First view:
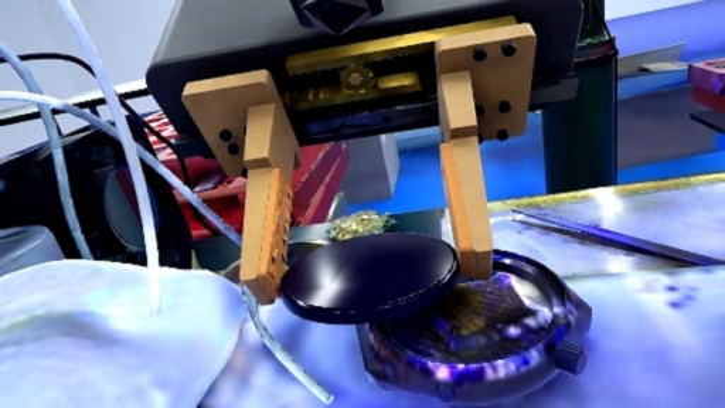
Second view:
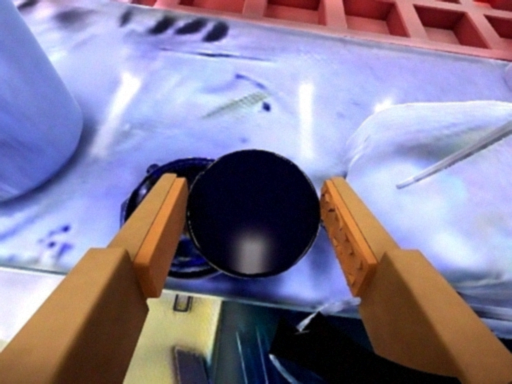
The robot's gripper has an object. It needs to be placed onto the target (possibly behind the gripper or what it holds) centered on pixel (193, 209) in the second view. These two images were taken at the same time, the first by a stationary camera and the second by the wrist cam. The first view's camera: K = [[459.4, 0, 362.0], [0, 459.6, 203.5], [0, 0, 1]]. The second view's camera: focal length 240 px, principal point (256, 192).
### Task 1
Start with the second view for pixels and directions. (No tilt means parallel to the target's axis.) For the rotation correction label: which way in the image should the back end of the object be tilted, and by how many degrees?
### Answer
Right, 3°

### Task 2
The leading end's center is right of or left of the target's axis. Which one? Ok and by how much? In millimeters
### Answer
right, 20.9 mm

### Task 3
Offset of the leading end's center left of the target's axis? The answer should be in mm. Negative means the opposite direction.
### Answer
-20.9

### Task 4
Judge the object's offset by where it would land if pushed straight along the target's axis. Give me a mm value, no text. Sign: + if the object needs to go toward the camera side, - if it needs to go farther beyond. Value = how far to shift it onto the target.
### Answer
-6.6

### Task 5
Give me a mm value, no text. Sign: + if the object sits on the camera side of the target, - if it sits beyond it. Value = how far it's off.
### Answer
6.6

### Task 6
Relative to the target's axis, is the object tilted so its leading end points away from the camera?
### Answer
yes

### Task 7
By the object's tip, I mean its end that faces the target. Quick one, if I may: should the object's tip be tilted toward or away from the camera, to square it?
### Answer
Toward
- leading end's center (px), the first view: (370, 275)
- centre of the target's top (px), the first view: (464, 303)
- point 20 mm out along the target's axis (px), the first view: (453, 230)
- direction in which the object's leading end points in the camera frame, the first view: [0.16, 0.95, 0.28]
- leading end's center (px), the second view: (253, 209)
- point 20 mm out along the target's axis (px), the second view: (184, 181)
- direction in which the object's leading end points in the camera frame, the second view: [-0.05, 0.38, 0.92]
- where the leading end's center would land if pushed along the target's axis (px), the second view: (251, 219)
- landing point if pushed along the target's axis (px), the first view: (377, 306)
